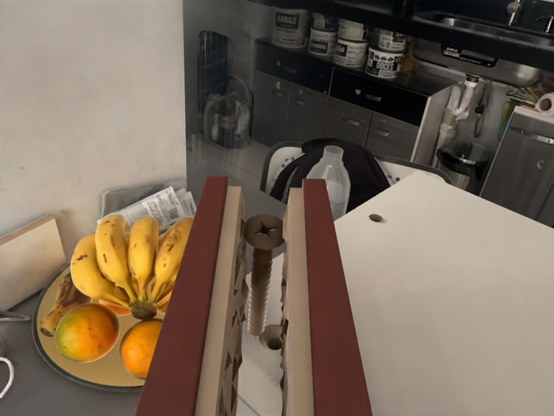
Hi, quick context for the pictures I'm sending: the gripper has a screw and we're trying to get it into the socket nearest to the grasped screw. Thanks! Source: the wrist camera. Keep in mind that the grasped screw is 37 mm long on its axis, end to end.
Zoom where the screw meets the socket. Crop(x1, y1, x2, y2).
crop(200, 200, 390, 390)
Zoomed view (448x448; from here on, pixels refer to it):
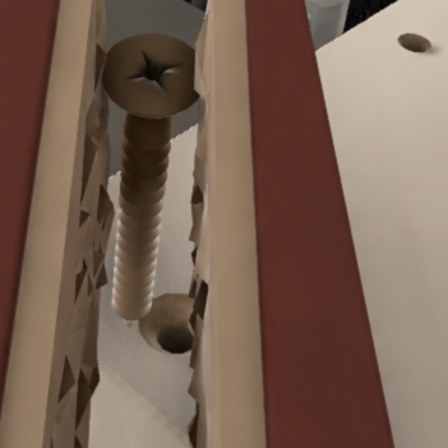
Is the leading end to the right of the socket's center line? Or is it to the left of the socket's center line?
Left
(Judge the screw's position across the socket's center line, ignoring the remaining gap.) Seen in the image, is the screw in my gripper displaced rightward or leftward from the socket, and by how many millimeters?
Leftward, 4.5 mm
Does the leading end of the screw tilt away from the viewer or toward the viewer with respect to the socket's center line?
Away
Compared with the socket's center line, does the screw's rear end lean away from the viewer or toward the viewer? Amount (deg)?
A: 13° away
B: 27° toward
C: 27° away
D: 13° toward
D
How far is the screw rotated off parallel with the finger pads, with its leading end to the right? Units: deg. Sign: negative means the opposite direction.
-4
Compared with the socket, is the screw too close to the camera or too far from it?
Too close
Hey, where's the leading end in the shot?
(129, 328)
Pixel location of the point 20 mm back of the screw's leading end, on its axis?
(140, 208)
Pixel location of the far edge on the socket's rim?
(180, 297)
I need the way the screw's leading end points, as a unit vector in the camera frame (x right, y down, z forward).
[-0.08, 0.69, 0.72]
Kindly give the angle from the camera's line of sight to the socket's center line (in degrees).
41
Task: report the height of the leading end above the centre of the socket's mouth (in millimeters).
0.7
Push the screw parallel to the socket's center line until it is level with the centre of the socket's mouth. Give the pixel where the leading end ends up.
(128, 333)
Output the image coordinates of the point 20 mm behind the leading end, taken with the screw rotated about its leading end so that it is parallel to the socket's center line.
(145, 165)
